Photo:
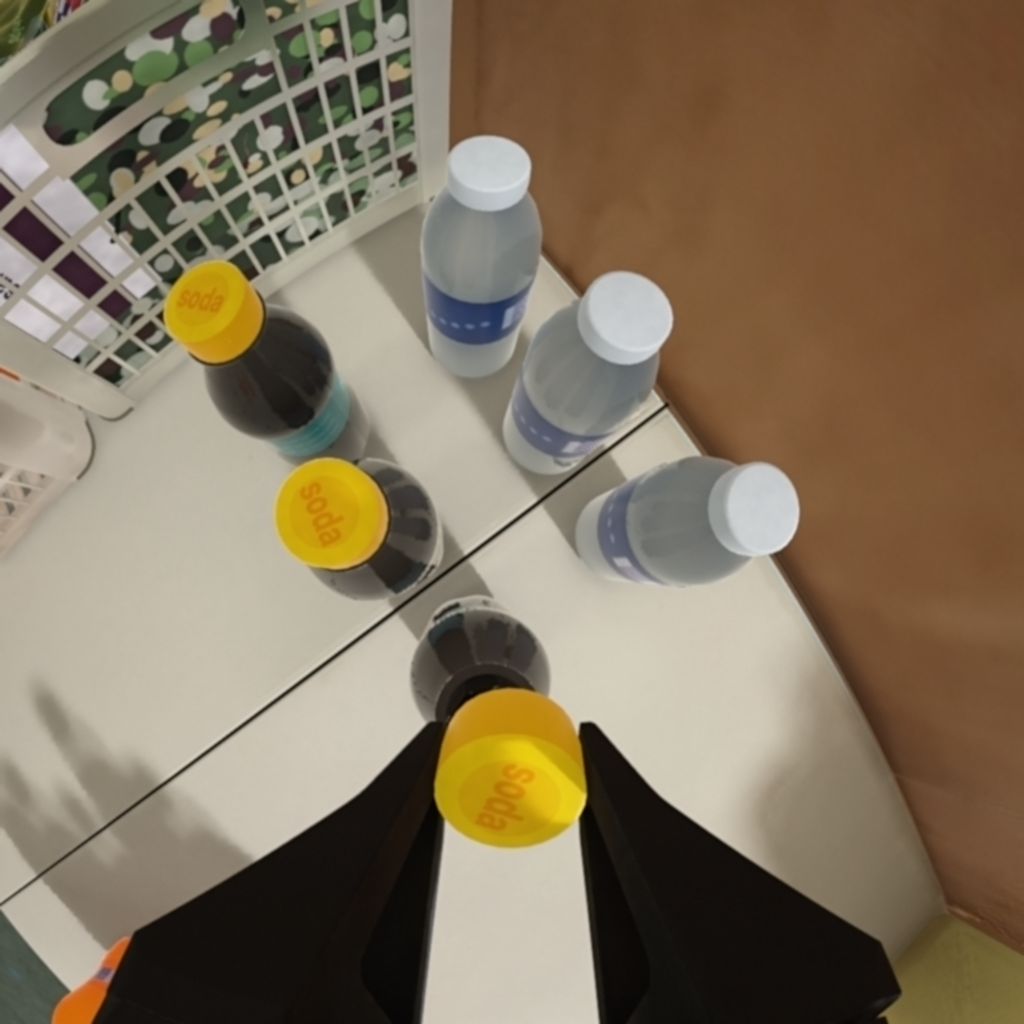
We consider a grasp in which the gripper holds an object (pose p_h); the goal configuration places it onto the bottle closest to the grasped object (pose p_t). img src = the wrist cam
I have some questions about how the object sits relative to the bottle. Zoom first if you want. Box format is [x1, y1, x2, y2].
[370, 590, 640, 860]
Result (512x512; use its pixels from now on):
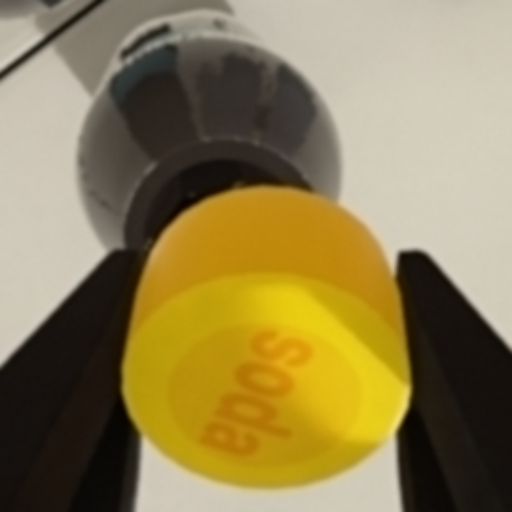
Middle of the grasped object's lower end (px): [268, 294]
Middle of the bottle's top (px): [230, 266]
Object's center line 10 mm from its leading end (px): [267, 346]
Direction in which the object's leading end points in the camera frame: [0.01, -0.13, 0.99]
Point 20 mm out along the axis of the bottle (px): [242, 317]
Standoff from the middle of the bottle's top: 24.2 mm
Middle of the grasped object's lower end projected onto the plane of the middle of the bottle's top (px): [250, 236]
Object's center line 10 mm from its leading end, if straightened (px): [278, 326]
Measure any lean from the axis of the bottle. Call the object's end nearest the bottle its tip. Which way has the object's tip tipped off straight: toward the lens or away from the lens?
Toward the lens, by 12°.
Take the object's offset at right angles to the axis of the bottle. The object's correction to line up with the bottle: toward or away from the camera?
Away
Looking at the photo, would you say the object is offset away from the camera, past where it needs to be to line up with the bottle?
No
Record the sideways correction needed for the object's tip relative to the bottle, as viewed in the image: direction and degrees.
Left, 9°
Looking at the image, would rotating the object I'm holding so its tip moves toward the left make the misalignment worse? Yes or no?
No
